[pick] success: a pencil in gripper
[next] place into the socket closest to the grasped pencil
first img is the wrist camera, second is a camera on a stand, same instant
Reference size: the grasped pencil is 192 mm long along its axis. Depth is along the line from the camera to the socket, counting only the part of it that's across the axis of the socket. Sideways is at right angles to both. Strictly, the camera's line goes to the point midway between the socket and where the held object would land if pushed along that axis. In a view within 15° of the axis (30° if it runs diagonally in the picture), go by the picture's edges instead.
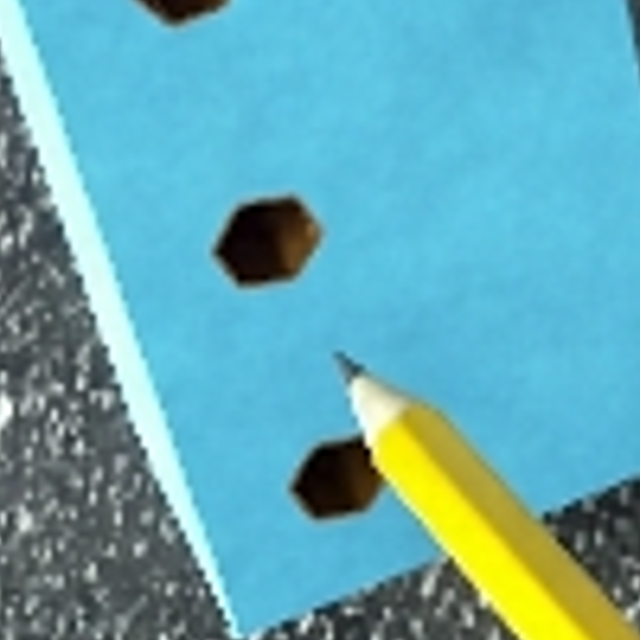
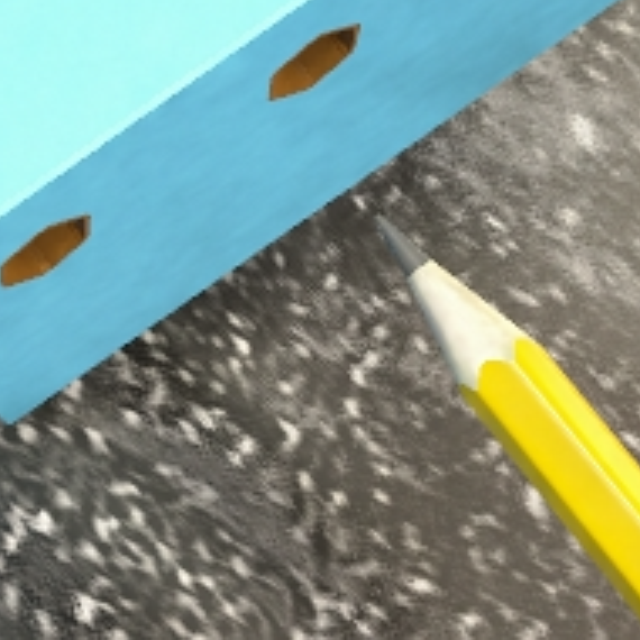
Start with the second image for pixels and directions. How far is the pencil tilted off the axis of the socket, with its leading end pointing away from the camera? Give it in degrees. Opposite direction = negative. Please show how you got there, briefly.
If it were straight, the pencil would be seen about 74° from end-on
It's seen about 81° from end-on
Its rear end leans 81 - 74 = 7° away from the camera, so its leading end points toward the camera
So: -7
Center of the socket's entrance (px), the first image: (267, 241)
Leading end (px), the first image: (336, 354)
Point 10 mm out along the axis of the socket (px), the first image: (303, 304)
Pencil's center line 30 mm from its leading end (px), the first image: (497, 541)
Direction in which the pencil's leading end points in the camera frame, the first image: [-0.52, -0.44, 0.73]
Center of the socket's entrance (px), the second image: (314, 62)
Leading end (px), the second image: (375, 215)
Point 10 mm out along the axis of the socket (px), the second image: (387, 155)
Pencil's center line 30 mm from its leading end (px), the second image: (623, 521)
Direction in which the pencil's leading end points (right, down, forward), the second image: [-0.55, -0.76, 0.34]
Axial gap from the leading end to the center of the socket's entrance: 13.3 mm
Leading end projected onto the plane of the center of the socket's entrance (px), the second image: (279, 91)
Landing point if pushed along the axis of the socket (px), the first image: (287, 270)
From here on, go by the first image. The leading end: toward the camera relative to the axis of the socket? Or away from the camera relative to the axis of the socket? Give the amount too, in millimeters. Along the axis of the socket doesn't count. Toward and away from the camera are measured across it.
Away, 3.7 mm
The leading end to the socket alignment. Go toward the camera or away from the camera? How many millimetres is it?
Toward, 3.7 mm
